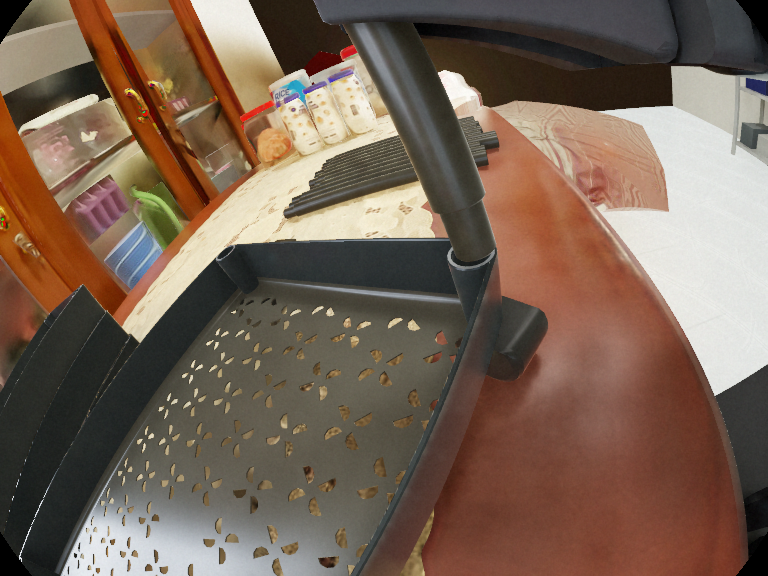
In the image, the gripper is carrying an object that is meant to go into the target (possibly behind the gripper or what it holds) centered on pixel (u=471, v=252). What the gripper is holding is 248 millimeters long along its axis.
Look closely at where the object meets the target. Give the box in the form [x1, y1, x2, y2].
[390, 110, 590, 310]
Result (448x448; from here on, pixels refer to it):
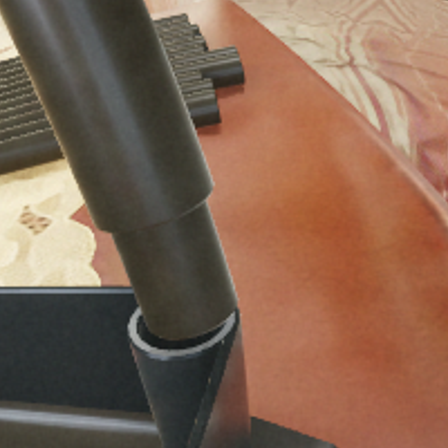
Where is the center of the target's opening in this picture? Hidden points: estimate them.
(181, 319)
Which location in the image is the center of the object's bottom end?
(193, 314)
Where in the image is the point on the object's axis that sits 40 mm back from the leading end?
(87, 41)
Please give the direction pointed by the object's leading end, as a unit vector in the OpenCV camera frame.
[0.42, 0.79, 0.45]
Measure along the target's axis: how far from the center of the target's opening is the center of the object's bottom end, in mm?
7.0 mm
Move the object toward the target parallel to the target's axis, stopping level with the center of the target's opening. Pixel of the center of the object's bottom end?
(200, 352)
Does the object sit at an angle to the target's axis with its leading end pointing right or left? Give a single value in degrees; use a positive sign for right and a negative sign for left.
6
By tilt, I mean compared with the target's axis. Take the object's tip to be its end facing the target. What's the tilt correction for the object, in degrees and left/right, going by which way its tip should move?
6° left
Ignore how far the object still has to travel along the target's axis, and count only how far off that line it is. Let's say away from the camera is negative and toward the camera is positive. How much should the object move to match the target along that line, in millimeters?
-8.7 mm
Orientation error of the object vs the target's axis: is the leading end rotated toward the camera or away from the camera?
Toward
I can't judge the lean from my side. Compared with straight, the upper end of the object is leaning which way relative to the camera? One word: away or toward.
away
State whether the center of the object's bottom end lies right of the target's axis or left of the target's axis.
Right
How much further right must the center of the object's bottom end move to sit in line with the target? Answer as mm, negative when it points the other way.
-1.9
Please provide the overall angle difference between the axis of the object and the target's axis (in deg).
11°
